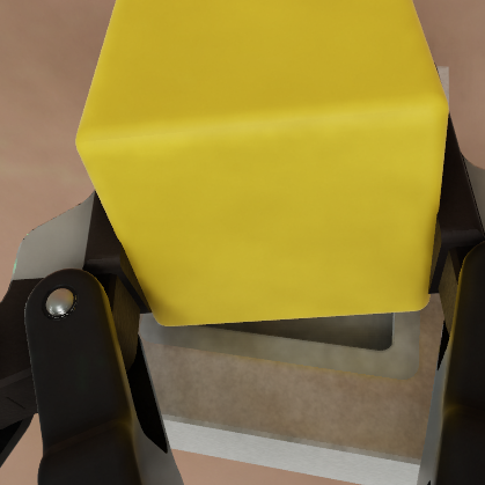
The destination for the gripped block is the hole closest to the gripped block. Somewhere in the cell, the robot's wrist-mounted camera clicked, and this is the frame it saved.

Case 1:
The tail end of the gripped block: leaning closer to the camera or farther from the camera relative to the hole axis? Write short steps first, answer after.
If it were straight, the gripped block would be seen about 30° from end-on
It's seen about 39° from end-on
Its tail end leans 39 - 30 = 9° farther from the camera, so its leading end points closer to the camera
Answer: farther
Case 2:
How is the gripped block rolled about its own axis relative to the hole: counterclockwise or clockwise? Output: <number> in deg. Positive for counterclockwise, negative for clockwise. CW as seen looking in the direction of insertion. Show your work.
Across its leading end, its midline runs from [170, 224] to [404, 205]
Matched to the hole, that would run from [174, 206] to [406, 224]
So it's rolled about 11° counterclockwise
Answer: 11
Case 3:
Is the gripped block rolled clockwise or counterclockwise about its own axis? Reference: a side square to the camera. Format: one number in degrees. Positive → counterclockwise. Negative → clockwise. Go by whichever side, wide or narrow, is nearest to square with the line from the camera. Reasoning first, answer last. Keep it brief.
Across its leading end, its midline runs from [170, 224] to [404, 205]
Square to the camera, that would run from [169, 232] to [402, 197]
So it's rolled about 5° clockwise
Answer: -5
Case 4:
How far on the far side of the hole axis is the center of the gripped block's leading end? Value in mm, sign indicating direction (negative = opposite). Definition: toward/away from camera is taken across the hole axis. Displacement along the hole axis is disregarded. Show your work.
Leading end at [284, 215], hole at [289, 232]
Gap along the axis ≈ 23.7 mm
Pushed straight in, it lands at [294, 265]
Its miss has a component of 32.9 px closer to the camera
Scale that way ≈ 3.72 px/mm
Offset = 32.9 / 3.72 = 8.8 mm
Answer: -8.8
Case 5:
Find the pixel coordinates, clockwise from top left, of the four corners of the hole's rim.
[211, 141], [401, 154], [393, 352], [163, 321]
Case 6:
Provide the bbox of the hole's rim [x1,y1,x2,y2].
[163, 141, 401, 352]
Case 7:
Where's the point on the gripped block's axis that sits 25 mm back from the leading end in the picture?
[271, 130]
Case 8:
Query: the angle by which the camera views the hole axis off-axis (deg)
29
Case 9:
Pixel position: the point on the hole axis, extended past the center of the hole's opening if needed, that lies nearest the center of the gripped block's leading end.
[279, 180]
